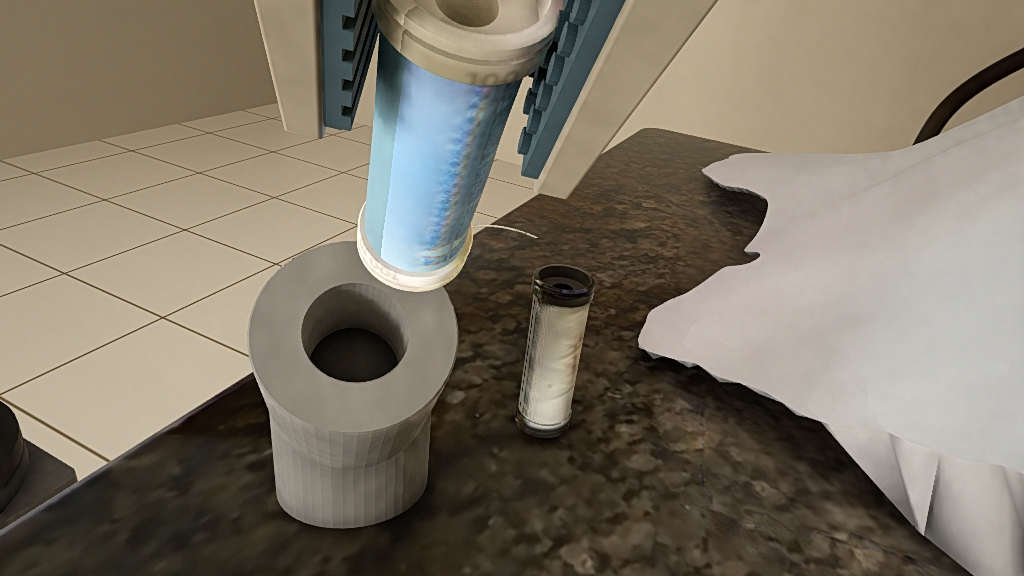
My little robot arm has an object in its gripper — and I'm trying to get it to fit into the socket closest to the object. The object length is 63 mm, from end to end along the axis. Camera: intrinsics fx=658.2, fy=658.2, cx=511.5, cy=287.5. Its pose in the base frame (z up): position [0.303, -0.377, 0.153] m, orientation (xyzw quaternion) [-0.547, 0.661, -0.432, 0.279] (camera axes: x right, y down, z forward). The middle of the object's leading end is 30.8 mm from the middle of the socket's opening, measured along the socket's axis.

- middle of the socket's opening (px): (356, 331)
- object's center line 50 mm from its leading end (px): (456, 45)
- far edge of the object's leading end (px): (419, 196)
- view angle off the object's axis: 28 degrees
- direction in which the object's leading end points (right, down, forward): [-0.23, 0.40, 0.88]
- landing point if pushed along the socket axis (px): (399, 304)

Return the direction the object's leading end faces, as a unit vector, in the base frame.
[0.61, 0.00, -0.80]

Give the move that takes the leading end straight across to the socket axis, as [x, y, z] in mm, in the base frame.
[-4.6, 9.7, -3.6]

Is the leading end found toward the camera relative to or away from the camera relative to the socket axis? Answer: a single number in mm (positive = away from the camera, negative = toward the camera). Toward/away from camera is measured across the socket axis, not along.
8

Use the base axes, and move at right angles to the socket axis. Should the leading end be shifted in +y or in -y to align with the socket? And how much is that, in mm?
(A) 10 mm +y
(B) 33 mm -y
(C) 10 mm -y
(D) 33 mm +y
A

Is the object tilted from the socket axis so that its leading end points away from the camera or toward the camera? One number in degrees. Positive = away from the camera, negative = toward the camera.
0

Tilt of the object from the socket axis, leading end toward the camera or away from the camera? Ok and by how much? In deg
0 degrees

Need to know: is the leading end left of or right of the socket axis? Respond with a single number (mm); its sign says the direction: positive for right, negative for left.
8
